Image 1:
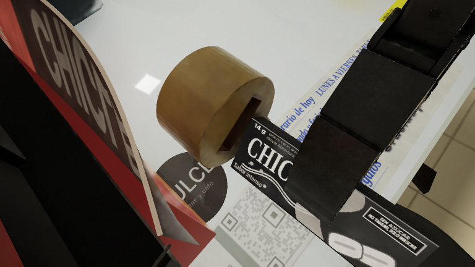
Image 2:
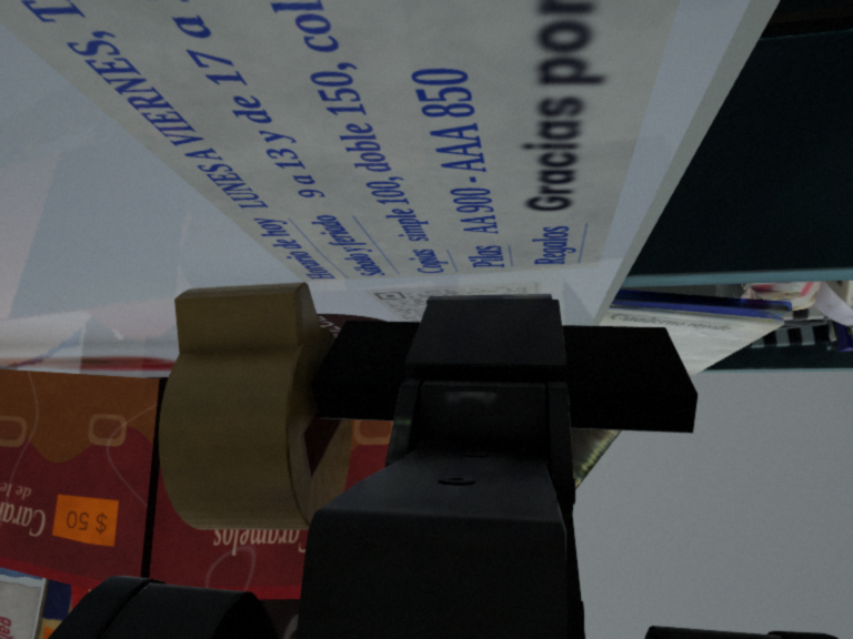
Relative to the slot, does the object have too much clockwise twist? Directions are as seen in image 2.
No.

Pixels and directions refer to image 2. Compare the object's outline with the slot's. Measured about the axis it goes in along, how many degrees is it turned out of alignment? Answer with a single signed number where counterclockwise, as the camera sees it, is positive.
+11 degrees

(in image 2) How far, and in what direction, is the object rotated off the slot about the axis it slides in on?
11 degrees counterclockwise

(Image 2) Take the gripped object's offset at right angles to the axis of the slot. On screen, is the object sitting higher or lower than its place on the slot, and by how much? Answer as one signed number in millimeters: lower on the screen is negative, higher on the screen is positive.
+16.8 mm

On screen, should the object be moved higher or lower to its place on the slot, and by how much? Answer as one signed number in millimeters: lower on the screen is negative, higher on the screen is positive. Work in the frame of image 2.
-16.8 mm

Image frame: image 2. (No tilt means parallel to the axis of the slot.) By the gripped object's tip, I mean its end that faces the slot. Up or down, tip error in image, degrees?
Up 3°

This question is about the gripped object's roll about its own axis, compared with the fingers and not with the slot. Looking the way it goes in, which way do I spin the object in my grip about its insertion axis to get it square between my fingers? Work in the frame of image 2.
Clockwise

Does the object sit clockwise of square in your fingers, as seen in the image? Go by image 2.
No

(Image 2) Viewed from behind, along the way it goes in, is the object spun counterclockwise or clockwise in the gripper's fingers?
counterclockwise

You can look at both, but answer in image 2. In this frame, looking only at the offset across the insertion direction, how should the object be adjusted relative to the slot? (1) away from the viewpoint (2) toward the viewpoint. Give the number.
2
